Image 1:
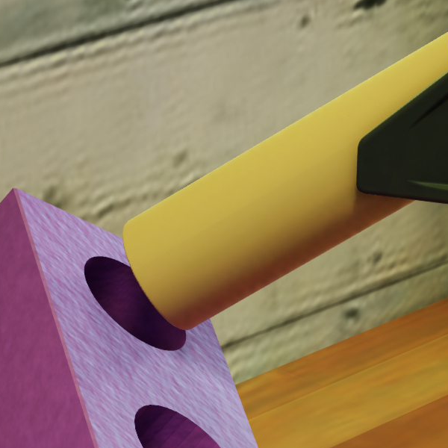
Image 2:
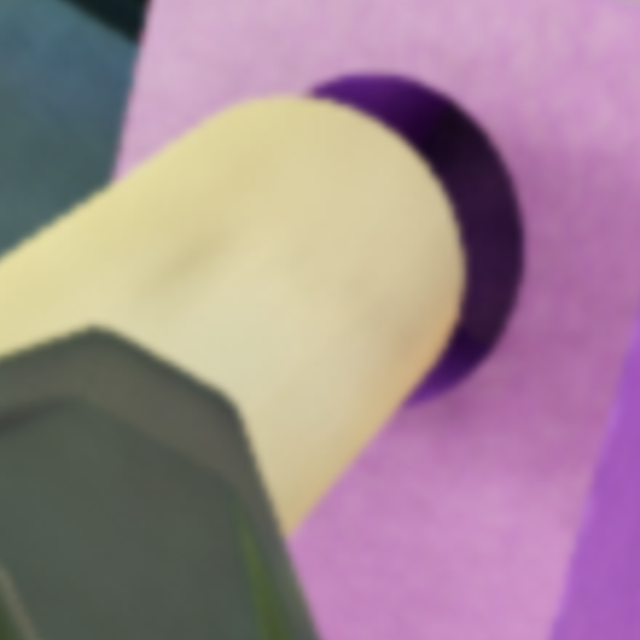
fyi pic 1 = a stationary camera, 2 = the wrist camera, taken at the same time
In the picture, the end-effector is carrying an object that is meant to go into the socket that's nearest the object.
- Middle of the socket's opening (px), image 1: (135, 303)
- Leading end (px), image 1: (157, 276)
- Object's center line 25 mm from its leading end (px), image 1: (245, 224)
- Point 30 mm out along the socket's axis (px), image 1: (214, 215)
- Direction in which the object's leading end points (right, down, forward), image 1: [-0.83, 0.48, 0.29]
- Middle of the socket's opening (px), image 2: (374, 241)
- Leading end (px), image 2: (303, 258)
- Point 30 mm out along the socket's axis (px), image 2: (183, 273)
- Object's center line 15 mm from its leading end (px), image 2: (244, 310)
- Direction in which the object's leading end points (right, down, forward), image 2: [0.35, -0.32, 0.88]
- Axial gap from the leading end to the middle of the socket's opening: 9.7 mm
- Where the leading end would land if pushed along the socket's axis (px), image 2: (360, 248)
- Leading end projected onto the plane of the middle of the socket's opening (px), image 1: (132, 304)

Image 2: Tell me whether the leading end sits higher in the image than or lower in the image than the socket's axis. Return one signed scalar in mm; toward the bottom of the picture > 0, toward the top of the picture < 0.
0.4

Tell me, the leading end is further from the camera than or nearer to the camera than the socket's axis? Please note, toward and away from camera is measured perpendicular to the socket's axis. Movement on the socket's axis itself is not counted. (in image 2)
Further

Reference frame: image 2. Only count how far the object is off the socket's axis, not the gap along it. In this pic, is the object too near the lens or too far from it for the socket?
Too far

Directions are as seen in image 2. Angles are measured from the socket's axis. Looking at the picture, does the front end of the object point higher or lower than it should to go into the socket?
higher

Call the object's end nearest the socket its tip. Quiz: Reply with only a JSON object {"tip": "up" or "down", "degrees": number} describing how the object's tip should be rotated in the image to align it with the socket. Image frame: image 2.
{"tip": "down", "degrees": 13}

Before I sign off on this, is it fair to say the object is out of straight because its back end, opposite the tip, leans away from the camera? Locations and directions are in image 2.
No

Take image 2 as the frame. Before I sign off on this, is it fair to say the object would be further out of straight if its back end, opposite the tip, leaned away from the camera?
No
